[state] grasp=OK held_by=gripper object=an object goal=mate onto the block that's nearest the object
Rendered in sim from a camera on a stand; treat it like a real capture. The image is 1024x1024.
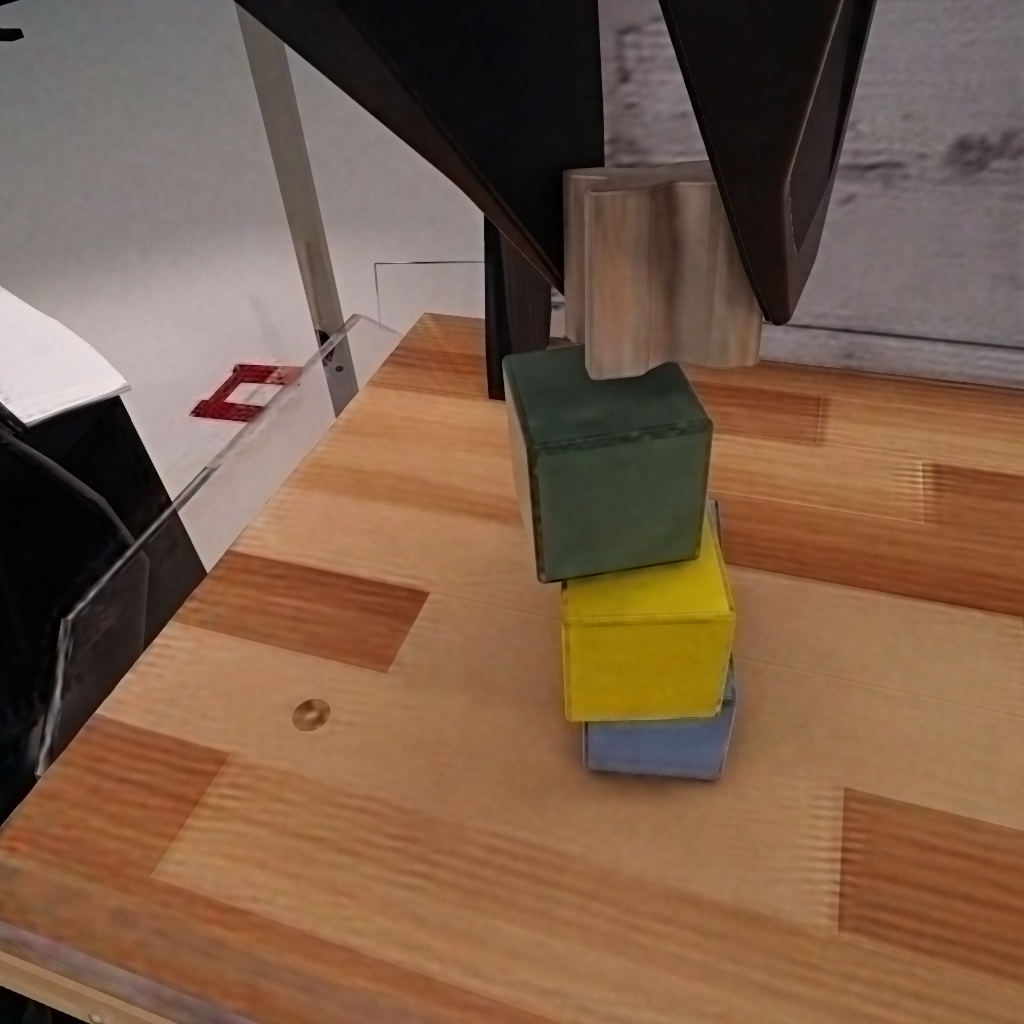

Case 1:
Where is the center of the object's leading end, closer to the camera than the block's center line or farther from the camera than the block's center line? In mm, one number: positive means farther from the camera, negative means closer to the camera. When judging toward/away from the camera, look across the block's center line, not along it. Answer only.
-2
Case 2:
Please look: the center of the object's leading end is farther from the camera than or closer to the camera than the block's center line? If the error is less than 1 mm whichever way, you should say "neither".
Closer
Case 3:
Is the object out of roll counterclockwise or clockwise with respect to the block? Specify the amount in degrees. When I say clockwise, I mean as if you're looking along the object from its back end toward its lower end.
Clockwise, 1°
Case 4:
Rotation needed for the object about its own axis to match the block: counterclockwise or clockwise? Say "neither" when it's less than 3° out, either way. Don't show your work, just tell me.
neither
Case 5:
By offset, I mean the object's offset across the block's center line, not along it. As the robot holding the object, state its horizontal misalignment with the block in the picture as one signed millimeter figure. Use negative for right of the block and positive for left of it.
-8 mm
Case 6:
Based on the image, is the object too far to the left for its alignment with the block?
No
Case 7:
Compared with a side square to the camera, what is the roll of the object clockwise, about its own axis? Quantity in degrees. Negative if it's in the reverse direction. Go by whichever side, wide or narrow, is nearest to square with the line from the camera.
-16
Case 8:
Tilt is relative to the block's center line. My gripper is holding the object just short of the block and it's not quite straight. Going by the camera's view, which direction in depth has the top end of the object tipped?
Away from the camera
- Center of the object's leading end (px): (655, 348)
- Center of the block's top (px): (601, 384)
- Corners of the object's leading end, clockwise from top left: (562, 332), (709, 320), (764, 366), (591, 382)
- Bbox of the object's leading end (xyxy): [562, 320, 764, 382]
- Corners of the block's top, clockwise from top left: (500, 352), (663, 330), (718, 422), (526, 450)
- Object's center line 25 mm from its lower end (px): (661, 174)
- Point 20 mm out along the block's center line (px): (602, 269)
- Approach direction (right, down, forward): [0.07, 0.75, 0.66]
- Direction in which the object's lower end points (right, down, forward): [0.05, 0.87, 0.49]
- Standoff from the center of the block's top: 8 mm
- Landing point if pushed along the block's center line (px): (653, 392)
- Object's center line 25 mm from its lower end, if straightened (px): (665, 184)
